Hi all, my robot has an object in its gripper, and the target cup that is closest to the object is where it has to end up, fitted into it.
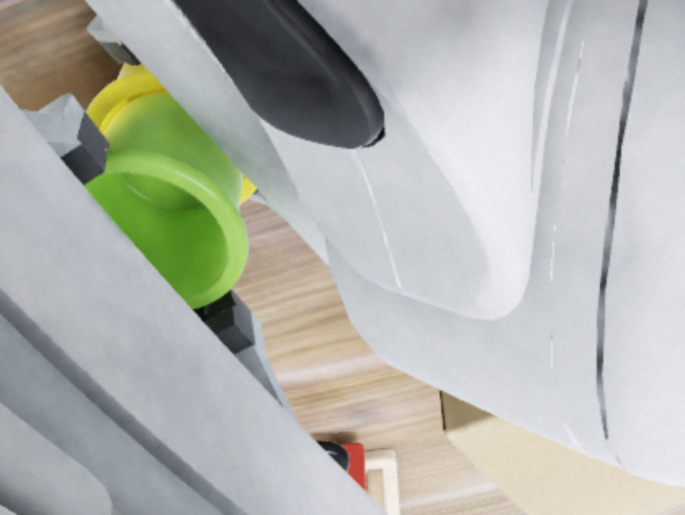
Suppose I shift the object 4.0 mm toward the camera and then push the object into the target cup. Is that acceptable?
No. That move goes the wrong way. Swing the object's rear end 7° right, pivoting on its leading end. Shift the object 4.0 mm away from the camera. Then push it straight in.
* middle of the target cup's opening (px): (173, 154)
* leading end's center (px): (175, 153)
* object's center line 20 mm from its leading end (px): (157, 198)
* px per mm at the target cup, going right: 3.5
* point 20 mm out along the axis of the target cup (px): (164, 201)
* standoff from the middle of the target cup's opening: 4.4 mm
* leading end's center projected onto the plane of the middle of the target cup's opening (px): (177, 143)
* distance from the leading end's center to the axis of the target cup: 4.0 mm
